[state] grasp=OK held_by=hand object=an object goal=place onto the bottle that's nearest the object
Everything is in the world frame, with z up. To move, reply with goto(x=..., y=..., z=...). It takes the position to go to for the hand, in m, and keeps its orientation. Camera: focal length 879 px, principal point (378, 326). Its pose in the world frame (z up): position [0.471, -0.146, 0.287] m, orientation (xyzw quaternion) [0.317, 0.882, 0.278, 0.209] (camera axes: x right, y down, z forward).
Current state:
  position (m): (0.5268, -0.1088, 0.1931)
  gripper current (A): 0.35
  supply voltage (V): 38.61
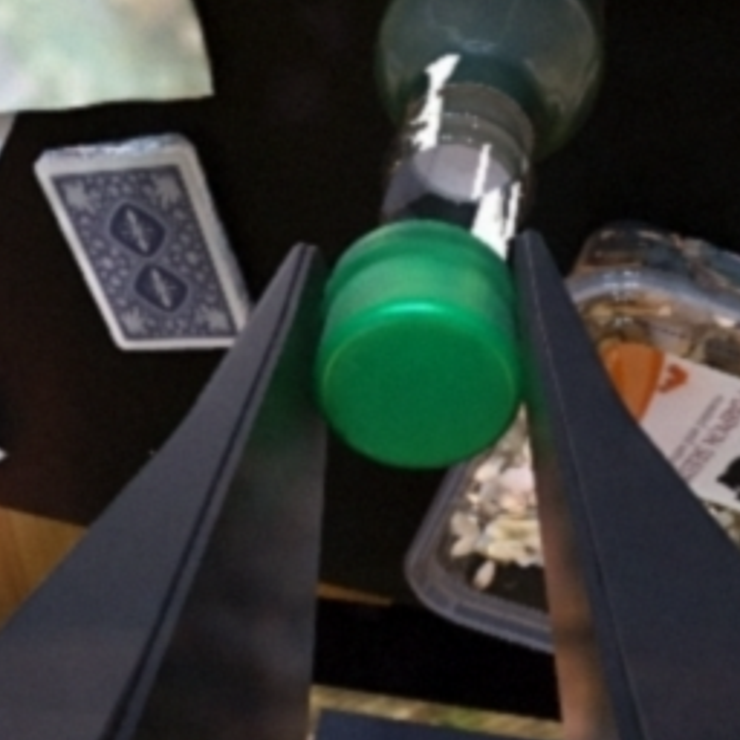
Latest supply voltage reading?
38.61 V

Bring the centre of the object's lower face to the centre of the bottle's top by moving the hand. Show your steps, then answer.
Now at (0.5268, -0.1088, 0.1931)
Move by (0.0013, 0.0019, -0.0178)
x: 0.5268 + 0.0013 = 0.5281
y: -0.1088 + 0.0019 = -0.1069
z: 0.1931 - 0.0178 = 0.1753
Answer: goto(x=0.5281, y=-0.1069, z=0.1753)
